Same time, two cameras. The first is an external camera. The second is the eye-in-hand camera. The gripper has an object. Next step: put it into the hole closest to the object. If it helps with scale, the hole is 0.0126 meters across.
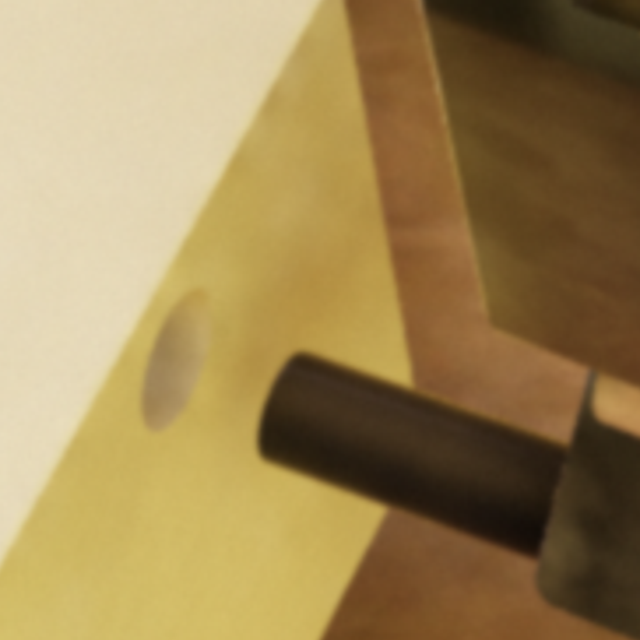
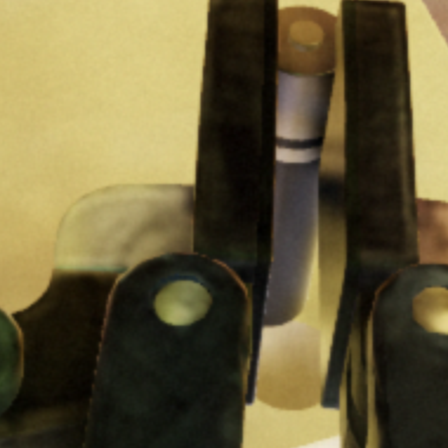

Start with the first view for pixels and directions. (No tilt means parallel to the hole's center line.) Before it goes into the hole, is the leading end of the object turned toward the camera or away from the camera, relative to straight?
toward

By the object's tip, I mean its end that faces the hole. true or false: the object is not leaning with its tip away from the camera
true

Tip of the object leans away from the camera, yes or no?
No

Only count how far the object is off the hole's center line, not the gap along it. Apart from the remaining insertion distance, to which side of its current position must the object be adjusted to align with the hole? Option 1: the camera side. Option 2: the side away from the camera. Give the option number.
1

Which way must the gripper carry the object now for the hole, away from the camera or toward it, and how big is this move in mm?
Toward the camera, 5.9 mm.

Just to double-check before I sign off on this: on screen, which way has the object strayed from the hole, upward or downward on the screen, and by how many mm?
Downward, 0.7 mm

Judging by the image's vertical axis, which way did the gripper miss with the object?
Down

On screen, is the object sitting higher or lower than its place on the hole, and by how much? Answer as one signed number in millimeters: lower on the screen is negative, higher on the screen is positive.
-0.7 mm
